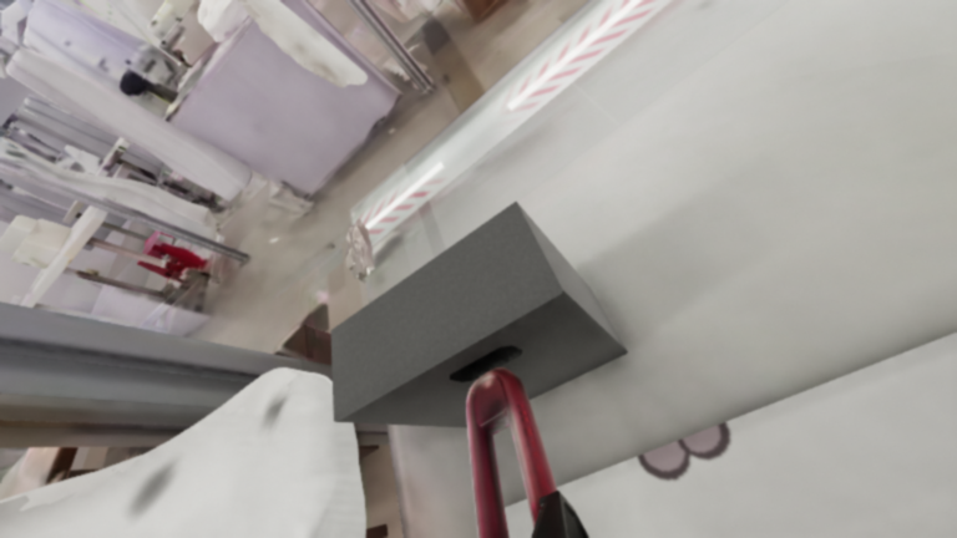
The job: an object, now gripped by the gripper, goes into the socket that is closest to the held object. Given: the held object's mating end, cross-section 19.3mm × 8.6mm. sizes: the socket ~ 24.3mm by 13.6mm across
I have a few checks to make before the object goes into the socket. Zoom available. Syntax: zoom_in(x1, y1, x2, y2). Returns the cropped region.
zoom_in(360, 268, 630, 538)
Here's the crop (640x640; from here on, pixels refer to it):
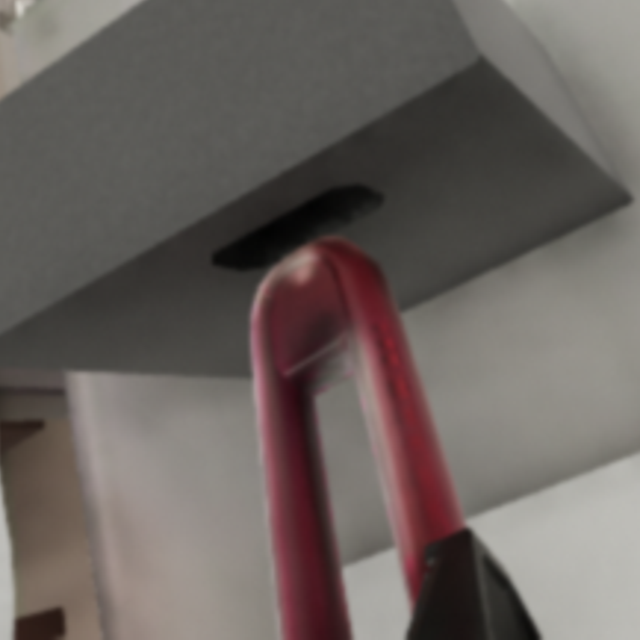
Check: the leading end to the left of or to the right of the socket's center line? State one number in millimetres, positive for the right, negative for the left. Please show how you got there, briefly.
Leading end at (309, 255), socket at (297, 230)
Gap along the axis ≈ 3.8 mm
Pushed straight in, it lands at (300, 228)
Its miss has a component of 3.3 px to the right
Scale that way ≈ 7.44 px/mm
Offset = 3.3 / 7.44 = 0.4 mm
Final answer: 0.4
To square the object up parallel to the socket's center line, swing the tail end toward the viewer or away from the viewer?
away
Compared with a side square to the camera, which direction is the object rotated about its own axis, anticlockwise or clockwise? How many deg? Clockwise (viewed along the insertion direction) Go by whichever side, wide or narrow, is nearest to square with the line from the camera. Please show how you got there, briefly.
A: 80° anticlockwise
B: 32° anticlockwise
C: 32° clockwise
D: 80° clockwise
Across its leading end, its midline runs from (276, 276) to (342, 234)
Square to the camera, that would run from (267, 263) to (350, 247)
So it's rolled about 32° anticlockwise
Final answer: B
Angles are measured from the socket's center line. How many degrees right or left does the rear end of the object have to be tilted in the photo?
6° right.
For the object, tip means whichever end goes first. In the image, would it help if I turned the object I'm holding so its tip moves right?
No
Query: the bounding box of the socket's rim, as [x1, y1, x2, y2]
[212, 185, 385, 270]
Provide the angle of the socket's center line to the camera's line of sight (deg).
70
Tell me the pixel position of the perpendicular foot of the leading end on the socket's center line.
(306, 257)
